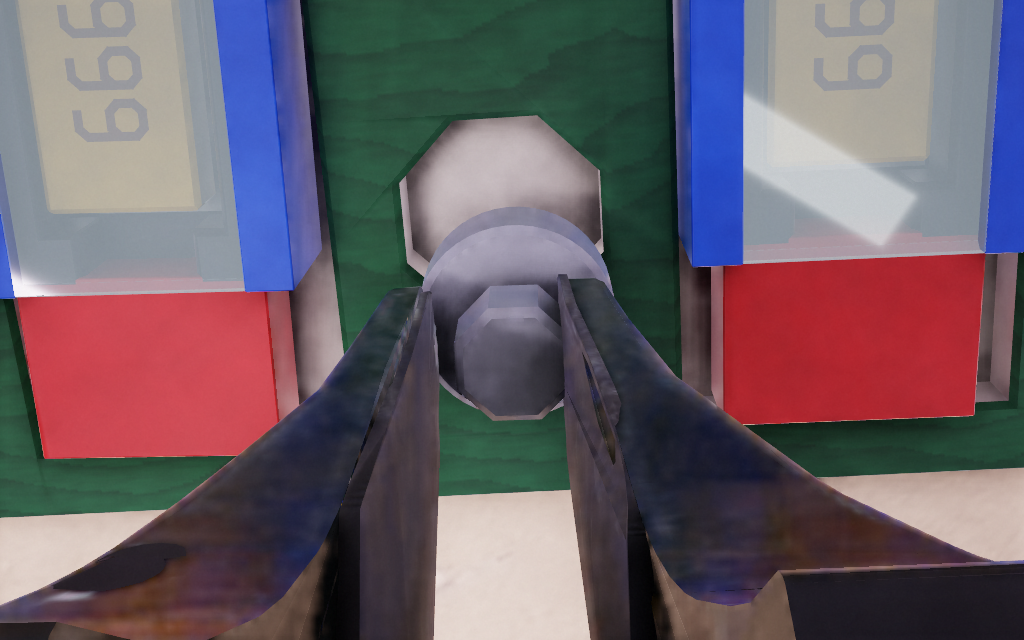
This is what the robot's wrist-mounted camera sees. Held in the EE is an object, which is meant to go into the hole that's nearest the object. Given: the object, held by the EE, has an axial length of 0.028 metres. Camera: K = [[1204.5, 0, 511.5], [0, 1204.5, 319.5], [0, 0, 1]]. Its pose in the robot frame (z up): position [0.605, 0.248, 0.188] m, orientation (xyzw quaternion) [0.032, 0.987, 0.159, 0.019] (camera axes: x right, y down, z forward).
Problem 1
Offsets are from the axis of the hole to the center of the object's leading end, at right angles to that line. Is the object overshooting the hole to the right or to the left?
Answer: right

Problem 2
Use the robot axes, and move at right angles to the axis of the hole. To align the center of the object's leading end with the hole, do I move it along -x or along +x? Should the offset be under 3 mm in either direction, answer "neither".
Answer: neither

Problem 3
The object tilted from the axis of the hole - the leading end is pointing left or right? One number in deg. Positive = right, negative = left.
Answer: -1

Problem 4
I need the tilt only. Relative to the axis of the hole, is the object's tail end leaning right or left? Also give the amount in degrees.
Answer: Right, 1°

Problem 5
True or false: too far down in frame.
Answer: True

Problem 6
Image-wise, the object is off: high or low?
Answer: Low

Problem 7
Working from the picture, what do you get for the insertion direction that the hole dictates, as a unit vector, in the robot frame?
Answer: [0.00, 0.00, -1.00]

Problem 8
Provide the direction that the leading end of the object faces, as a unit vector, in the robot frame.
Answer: [0.02, 0.00, -1.00]

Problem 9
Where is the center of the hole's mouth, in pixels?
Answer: (501, 219)

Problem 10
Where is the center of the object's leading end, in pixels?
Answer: (517, 297)

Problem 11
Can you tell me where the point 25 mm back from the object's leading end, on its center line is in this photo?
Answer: (515, 358)

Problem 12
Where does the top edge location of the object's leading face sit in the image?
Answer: (517, 204)

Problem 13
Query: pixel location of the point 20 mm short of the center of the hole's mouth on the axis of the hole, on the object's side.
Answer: (495, 255)

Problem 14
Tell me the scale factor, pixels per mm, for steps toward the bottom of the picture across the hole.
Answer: 6.7

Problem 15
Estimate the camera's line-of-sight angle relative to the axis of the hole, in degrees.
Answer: 14°

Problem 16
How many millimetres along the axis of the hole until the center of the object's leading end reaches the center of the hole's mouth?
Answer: Can't tell exactly from nearly end-on: about 0 to 16 mm. A side view would help.

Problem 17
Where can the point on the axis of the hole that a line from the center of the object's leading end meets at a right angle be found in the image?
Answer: (498, 239)

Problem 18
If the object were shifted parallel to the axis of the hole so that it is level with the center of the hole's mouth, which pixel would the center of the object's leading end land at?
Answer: (519, 274)

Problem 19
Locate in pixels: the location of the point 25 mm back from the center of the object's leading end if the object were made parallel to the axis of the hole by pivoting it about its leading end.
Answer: (512, 359)
